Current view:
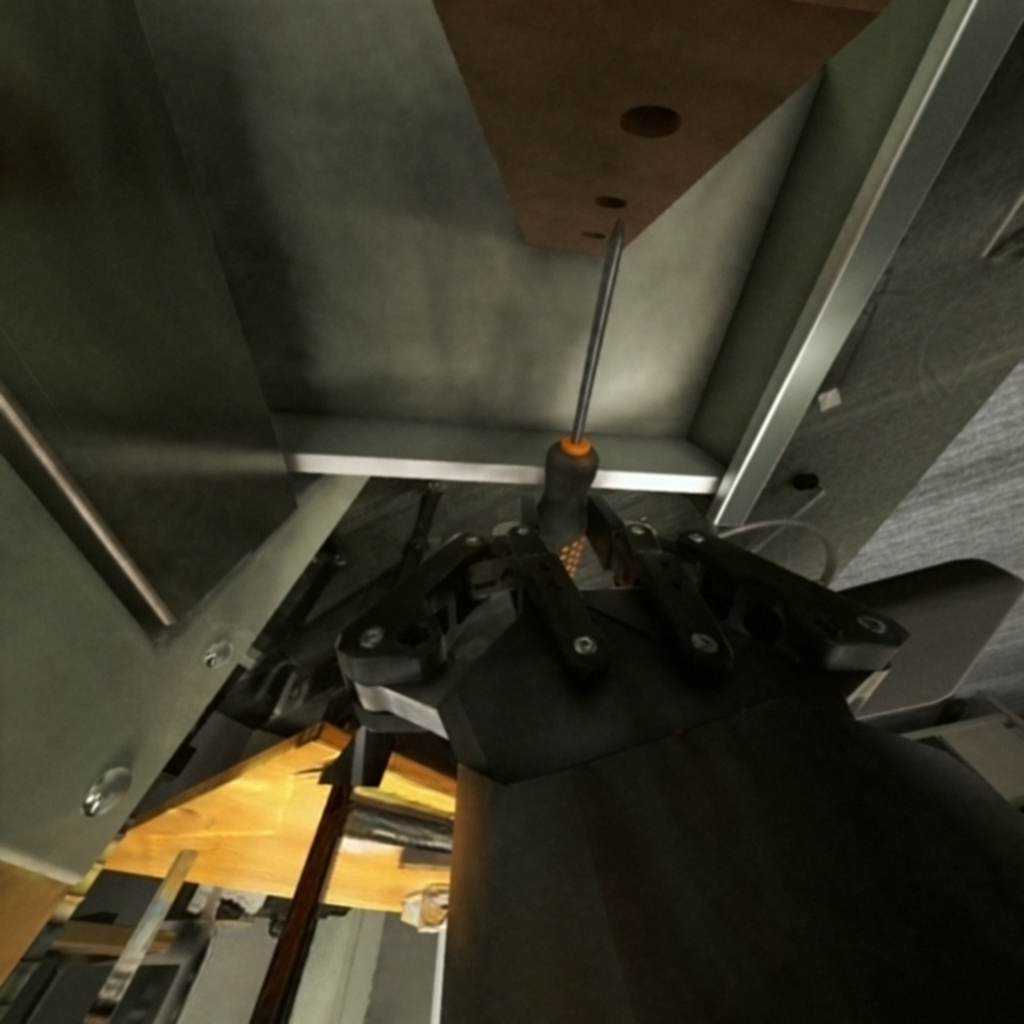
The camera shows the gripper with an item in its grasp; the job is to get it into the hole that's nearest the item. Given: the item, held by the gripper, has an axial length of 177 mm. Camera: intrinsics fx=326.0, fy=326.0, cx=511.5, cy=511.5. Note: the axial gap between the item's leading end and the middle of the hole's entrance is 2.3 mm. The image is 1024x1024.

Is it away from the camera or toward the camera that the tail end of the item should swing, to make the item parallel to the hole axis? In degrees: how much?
Toward, 11°
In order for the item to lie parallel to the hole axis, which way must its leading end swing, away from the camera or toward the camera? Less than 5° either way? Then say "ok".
Away
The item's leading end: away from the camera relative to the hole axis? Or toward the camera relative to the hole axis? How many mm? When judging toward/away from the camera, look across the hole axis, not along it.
Away, 2.7 mm
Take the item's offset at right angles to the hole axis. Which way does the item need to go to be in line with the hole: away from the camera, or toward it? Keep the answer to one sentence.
It needs to go toward the camera.
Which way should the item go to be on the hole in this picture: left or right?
left
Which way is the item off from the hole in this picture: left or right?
right
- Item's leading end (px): [620, 218]
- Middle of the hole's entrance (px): [609, 202]
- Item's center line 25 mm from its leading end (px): [599, 321]
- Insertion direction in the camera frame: [0.14, -0.84, -0.53]
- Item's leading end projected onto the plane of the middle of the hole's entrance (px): [623, 207]
